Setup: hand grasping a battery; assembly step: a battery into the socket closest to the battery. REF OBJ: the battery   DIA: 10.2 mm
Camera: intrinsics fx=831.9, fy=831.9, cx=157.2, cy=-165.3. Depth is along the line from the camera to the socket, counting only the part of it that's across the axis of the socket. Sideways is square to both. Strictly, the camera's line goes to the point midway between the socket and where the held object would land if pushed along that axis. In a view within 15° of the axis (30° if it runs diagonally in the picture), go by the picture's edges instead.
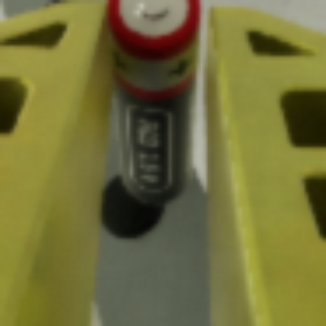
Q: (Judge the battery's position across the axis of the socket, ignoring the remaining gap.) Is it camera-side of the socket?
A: Yes.
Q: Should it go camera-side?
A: No.
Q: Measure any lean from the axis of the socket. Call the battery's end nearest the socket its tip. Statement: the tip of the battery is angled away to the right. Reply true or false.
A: false
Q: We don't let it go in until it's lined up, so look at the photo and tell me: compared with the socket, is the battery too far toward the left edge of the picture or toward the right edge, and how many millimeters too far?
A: Toward the right edge, 5.5 mm
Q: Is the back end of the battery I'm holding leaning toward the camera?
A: Yes.
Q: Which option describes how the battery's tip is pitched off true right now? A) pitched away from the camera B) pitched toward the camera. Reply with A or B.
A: A
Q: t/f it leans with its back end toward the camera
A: true
